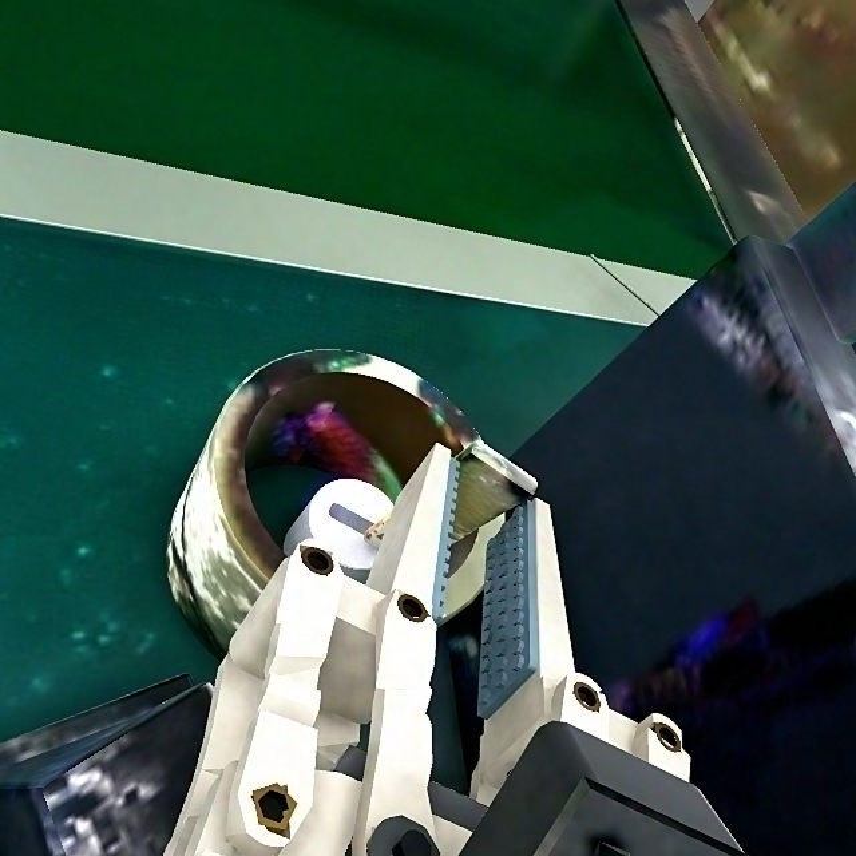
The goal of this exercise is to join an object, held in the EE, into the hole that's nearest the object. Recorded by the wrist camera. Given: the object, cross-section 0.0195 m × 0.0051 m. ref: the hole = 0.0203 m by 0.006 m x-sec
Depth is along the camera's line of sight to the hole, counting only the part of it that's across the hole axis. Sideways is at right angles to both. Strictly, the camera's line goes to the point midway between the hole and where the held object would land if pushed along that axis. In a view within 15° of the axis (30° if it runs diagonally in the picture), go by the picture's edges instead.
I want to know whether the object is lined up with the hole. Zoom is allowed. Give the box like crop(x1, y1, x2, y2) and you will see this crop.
crop(320, 420, 570, 670)
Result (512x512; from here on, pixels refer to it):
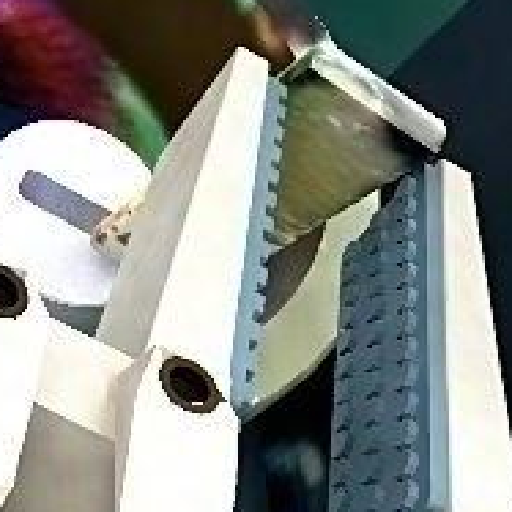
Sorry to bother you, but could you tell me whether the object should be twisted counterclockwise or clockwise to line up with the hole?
Counterclockwise
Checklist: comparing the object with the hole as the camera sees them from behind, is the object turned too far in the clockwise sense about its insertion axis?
Yes
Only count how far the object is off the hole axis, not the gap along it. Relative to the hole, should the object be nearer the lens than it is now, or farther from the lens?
Farther
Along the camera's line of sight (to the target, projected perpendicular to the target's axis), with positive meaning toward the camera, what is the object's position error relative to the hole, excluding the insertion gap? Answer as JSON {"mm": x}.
{"mm": 1.2}
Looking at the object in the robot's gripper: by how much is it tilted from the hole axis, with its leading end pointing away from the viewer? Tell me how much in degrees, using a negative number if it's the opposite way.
9
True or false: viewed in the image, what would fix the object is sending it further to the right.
False
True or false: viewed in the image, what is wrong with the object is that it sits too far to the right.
True
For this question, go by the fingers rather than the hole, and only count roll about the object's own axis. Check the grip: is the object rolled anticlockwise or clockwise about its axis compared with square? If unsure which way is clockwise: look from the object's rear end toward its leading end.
clockwise
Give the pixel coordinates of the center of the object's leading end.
(141, 266)
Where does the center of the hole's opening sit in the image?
(76, 209)
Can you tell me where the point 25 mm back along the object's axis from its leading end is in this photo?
(200, 224)
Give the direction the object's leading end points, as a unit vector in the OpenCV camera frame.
[-0.39, 0.38, 0.84]
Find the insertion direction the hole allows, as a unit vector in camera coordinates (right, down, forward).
[-0.44, 0.51, 0.74]
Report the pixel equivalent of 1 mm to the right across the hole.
6.2
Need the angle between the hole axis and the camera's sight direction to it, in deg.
34
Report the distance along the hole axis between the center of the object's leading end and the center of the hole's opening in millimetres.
2.9 mm
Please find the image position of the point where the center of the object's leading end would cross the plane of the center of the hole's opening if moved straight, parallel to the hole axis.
(134, 274)
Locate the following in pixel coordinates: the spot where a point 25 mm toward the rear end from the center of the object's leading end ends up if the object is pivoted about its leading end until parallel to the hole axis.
(209, 200)
